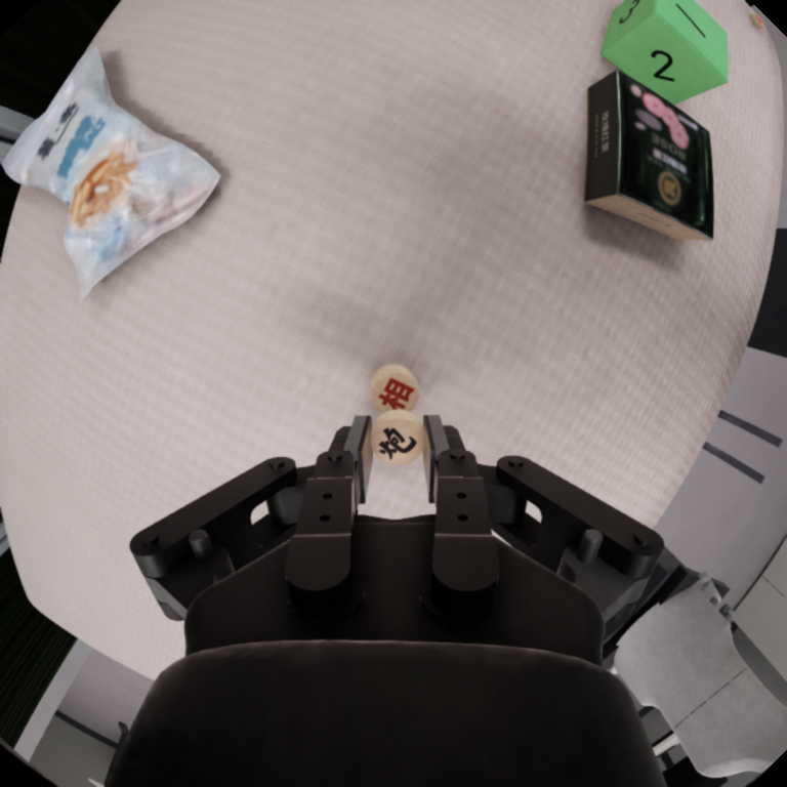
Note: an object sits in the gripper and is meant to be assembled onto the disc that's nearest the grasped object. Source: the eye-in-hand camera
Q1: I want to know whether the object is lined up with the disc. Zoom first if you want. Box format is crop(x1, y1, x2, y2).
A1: crop(340, 340, 490, 490)
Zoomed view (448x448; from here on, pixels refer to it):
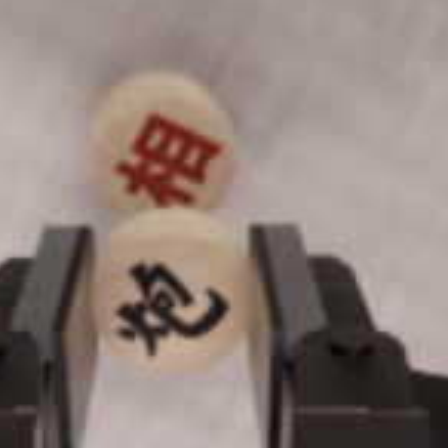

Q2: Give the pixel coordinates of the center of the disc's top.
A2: (165, 165)

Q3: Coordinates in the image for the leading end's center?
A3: (173, 276)

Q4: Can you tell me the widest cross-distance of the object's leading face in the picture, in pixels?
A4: 155

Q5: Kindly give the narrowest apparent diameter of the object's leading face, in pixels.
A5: 141

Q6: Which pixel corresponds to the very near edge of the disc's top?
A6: (147, 97)

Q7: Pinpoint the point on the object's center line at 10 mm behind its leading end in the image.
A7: (172, 304)

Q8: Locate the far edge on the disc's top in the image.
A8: (183, 231)

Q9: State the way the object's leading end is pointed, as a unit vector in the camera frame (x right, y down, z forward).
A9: [0.02, -0.30, 0.95]

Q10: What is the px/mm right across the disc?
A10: 6.2

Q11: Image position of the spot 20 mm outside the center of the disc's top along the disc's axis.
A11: (177, 206)

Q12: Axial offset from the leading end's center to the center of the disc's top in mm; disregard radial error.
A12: 14 mm

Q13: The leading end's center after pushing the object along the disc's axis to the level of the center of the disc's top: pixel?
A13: (164, 242)

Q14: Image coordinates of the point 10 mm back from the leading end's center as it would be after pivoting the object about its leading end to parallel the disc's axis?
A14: (179, 303)

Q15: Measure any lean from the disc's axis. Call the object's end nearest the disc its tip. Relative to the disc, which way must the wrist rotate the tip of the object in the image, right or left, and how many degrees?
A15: Left, 6 degrees

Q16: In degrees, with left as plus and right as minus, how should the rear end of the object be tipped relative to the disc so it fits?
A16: -6°

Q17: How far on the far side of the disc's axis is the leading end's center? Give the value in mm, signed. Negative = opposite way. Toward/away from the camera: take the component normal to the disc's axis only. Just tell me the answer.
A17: 13

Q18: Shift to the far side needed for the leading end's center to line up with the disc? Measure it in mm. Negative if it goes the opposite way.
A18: -13
